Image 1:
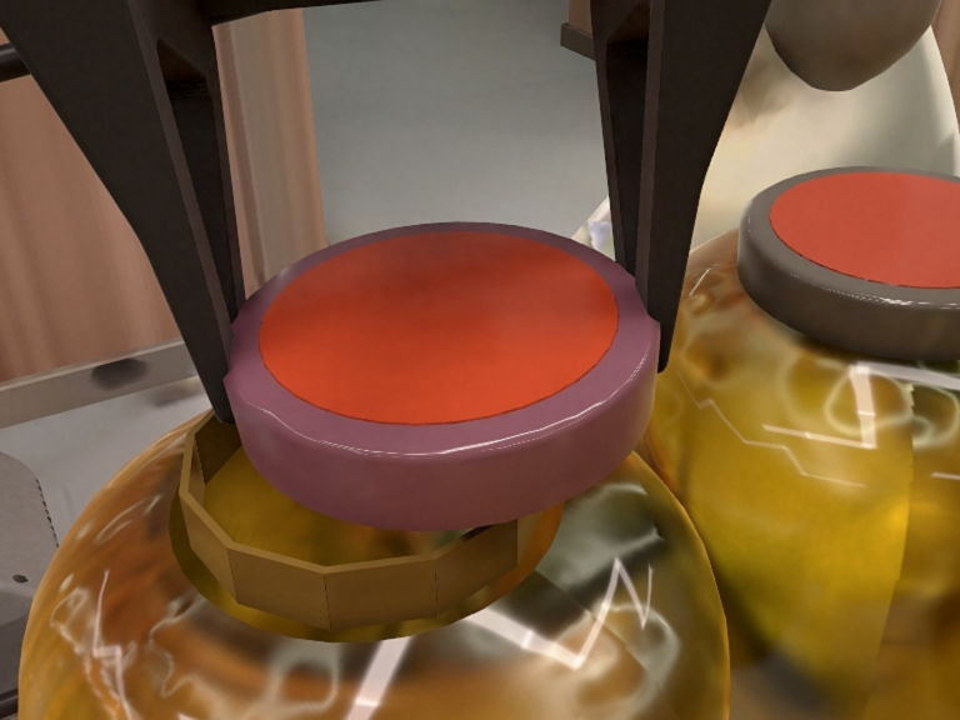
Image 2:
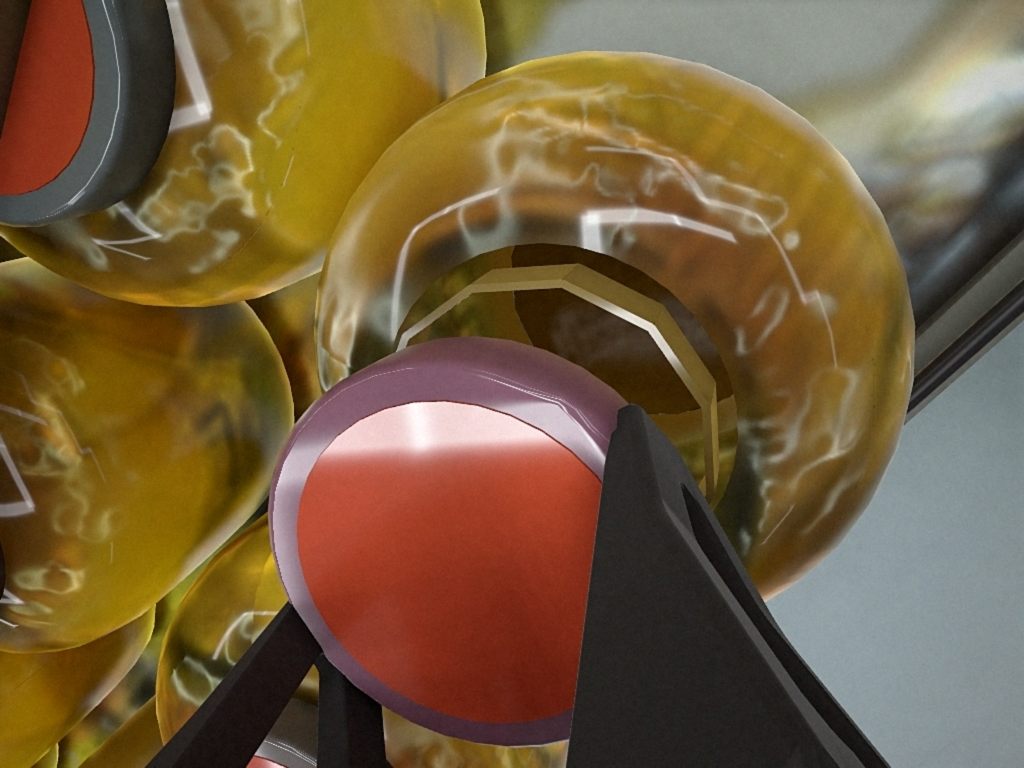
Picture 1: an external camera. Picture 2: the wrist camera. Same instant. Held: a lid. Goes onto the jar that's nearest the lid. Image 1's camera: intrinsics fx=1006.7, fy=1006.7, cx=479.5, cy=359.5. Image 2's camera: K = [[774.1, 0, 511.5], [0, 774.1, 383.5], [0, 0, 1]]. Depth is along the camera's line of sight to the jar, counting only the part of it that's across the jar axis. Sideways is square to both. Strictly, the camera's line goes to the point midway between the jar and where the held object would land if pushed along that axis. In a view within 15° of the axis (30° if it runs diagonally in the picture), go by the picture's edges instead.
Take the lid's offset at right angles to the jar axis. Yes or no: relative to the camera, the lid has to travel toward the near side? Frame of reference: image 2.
Yes
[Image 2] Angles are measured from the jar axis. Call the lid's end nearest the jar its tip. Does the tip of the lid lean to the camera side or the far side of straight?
It leans to the far side, by 3°.
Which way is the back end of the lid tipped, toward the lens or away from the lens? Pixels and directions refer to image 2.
Toward the lens
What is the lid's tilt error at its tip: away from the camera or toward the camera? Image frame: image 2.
The tip is off by 3° away from the camera.
